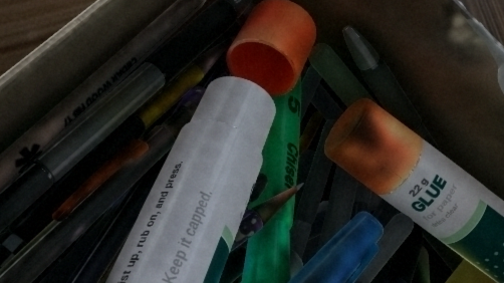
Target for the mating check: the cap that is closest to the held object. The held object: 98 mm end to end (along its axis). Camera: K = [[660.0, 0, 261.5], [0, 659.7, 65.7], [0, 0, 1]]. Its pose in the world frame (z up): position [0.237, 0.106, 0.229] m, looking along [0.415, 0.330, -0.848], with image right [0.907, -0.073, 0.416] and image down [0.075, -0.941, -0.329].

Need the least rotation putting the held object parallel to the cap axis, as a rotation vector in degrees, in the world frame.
[0, -1, -4]
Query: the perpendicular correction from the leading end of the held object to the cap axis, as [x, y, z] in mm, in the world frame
[1.0, -2.0, -5.0]
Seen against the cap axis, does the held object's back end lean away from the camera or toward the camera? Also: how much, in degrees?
away, 1°
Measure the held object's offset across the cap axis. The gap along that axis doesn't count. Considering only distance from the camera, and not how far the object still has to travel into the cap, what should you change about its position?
Move it farther from the camera
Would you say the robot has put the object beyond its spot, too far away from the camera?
No
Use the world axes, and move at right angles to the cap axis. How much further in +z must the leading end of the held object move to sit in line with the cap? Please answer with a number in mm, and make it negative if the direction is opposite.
-5.0
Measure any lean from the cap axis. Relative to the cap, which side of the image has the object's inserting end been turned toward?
Left
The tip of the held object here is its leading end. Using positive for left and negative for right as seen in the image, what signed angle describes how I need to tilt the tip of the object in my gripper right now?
-4°
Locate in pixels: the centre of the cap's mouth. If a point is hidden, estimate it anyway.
[261, 68]
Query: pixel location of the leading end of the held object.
[240, 102]
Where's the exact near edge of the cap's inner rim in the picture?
[272, 47]
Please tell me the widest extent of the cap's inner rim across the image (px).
70 px
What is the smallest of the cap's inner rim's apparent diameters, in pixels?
47 px
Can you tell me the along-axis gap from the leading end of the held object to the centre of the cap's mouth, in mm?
22.1 mm
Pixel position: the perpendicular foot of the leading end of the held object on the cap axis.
[237, 113]
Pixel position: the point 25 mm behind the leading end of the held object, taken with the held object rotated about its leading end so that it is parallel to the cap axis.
[209, 161]
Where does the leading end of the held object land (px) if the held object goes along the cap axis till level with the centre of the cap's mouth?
[264, 58]
